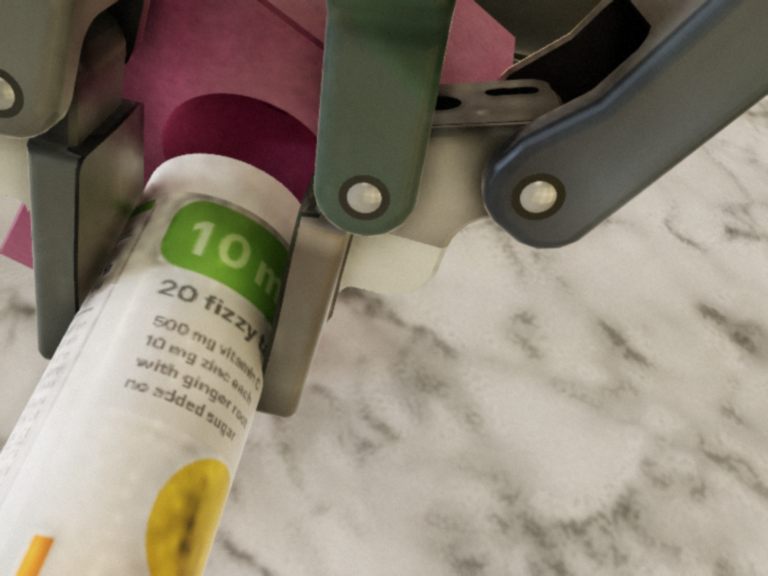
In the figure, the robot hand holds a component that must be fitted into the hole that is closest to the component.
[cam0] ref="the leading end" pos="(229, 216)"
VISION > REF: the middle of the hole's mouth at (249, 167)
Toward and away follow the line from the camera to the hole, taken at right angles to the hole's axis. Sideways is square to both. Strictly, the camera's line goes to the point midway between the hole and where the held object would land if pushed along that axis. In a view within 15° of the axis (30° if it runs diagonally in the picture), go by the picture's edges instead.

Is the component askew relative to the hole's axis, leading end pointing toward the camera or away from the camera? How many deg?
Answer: 0 deg
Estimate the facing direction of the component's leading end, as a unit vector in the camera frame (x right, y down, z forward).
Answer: [0.17, -0.79, 0.59]
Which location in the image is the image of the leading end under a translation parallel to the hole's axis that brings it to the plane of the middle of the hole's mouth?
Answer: (242, 185)
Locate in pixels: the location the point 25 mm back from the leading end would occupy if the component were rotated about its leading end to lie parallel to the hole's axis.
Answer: (179, 337)
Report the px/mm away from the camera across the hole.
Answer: 3.9
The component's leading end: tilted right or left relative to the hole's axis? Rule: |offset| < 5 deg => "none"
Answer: none
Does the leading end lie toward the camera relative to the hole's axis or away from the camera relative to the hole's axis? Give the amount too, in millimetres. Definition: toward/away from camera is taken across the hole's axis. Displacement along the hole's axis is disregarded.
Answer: 5.2 mm away
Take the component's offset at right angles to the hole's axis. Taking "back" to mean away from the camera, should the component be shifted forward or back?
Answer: forward
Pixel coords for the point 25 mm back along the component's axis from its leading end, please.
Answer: (179, 336)
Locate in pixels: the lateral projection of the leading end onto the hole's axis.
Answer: (236, 198)
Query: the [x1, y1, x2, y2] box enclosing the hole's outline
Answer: [162, 93, 336, 227]
